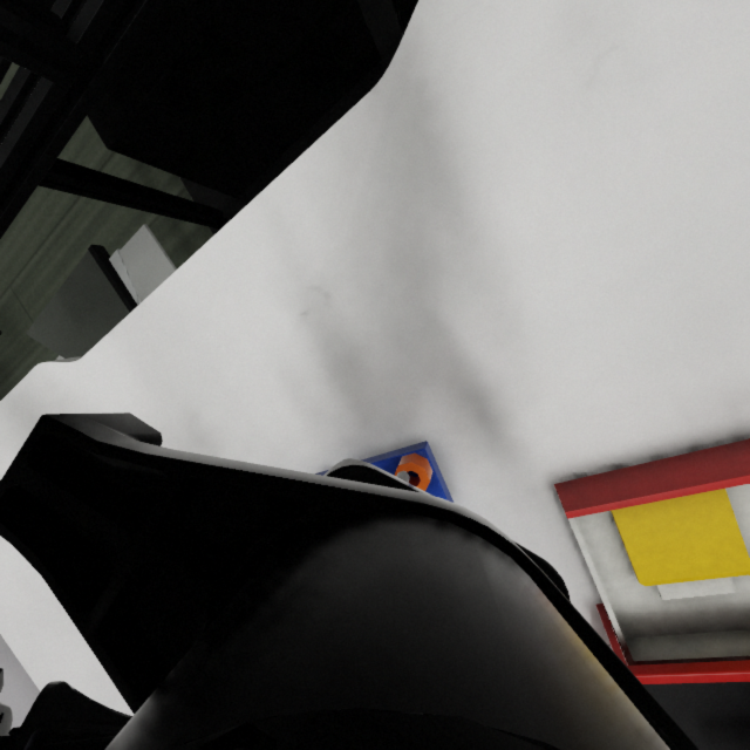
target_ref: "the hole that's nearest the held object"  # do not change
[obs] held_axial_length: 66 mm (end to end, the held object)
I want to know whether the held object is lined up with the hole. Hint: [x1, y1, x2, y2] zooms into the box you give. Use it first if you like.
[340, 410, 460, 530]
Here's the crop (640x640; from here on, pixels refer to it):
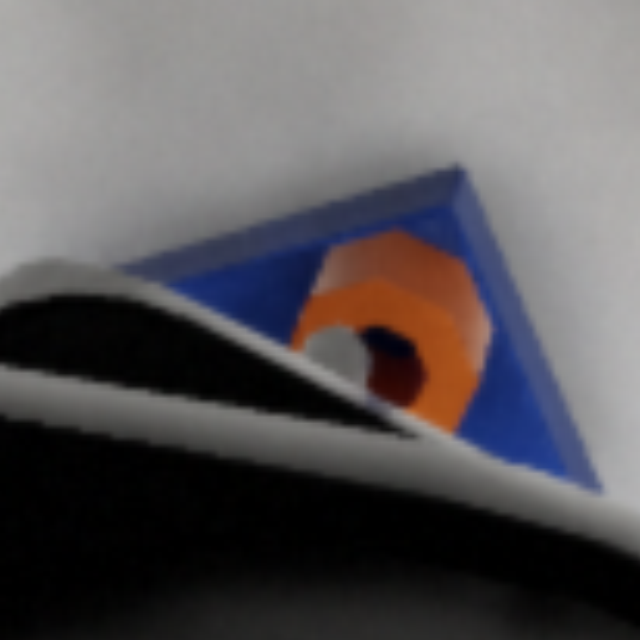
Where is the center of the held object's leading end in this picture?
(341, 338)
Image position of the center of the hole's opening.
(379, 369)
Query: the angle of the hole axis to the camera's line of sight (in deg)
32°
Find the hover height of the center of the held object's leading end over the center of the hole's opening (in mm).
11 mm
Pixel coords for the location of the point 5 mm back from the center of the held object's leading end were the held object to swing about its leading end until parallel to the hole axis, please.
(330, 364)
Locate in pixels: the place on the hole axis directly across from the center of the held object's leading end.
(359, 424)
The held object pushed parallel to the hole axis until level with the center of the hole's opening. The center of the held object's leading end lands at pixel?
(361, 287)
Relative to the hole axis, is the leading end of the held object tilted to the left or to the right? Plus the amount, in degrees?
Unclear from this view: somewhere between 12° left and 16° right. A closer look or another angle would help.
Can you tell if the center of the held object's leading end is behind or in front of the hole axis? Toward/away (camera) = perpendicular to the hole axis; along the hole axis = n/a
in front
